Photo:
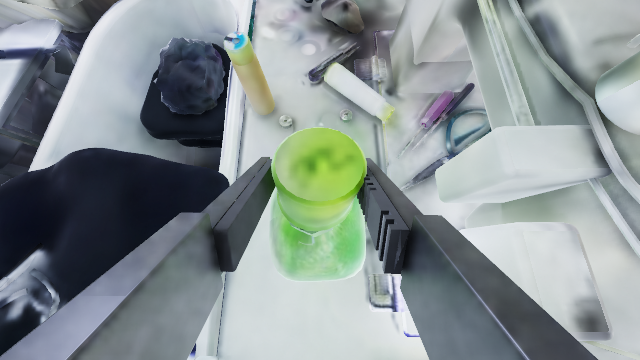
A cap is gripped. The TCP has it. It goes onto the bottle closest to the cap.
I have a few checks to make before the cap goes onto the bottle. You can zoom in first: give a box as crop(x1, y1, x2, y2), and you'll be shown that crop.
crop(240, 140, 360, 260)
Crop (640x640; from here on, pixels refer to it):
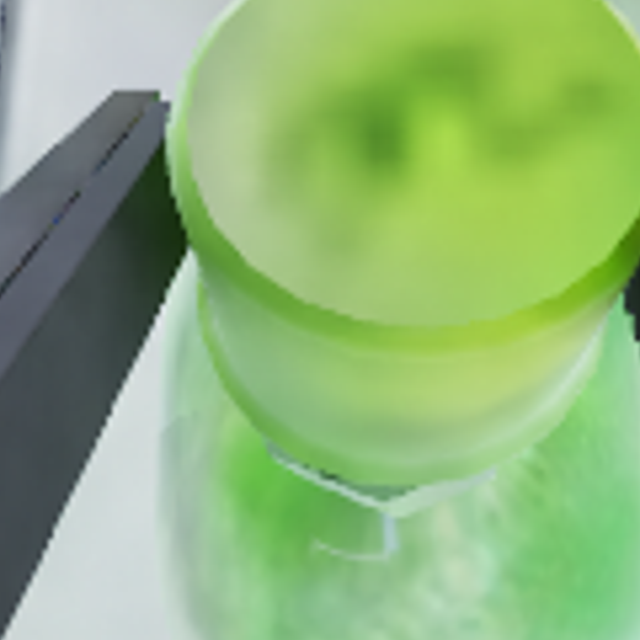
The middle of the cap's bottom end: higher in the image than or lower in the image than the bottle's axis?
higher
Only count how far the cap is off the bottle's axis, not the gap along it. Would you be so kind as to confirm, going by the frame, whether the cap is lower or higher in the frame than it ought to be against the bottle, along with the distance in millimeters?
Higher, 3 mm
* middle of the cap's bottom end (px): (403, 288)
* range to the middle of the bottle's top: 11.3 cm
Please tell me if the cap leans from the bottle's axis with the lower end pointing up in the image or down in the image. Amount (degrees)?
down, 10.2°
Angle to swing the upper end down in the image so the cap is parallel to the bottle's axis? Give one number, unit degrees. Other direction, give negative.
10.2
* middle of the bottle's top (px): (385, 338)
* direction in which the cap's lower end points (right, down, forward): [-0.01, 0.46, 0.89]
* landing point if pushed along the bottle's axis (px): (407, 307)
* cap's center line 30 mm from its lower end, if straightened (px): (384, 184)
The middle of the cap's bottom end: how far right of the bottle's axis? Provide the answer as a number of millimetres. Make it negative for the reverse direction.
2
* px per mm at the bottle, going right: 10.3
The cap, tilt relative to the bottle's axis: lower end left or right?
left
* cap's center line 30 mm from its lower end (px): (398, 113)
